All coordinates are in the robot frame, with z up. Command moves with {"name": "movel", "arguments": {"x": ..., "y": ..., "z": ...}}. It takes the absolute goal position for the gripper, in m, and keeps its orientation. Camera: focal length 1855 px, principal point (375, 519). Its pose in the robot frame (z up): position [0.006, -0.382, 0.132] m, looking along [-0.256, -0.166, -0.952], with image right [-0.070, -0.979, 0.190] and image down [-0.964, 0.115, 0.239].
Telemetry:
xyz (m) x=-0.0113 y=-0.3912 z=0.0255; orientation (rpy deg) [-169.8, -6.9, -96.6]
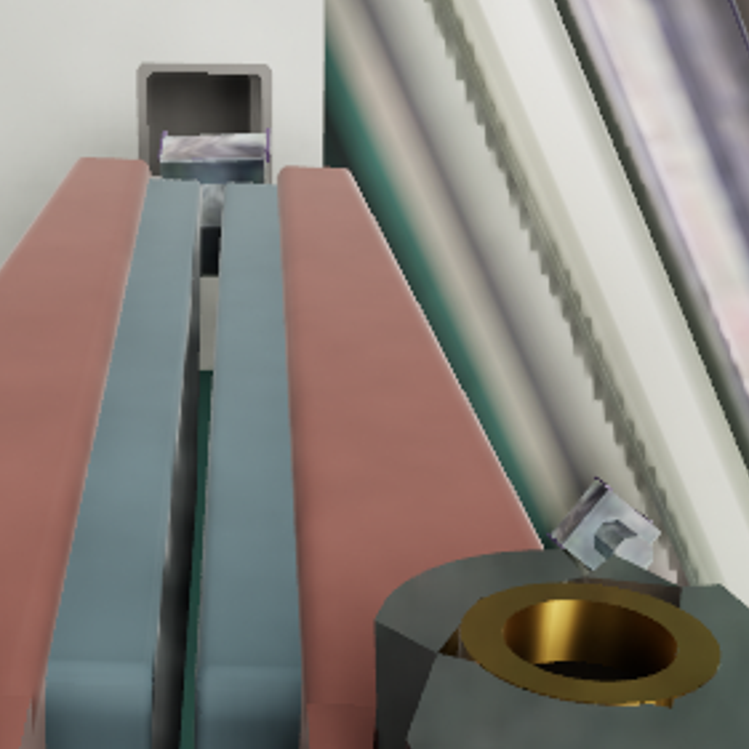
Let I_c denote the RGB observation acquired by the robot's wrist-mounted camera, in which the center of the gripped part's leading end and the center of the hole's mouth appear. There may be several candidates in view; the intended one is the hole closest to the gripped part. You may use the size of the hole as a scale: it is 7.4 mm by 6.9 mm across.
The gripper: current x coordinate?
-0.0113
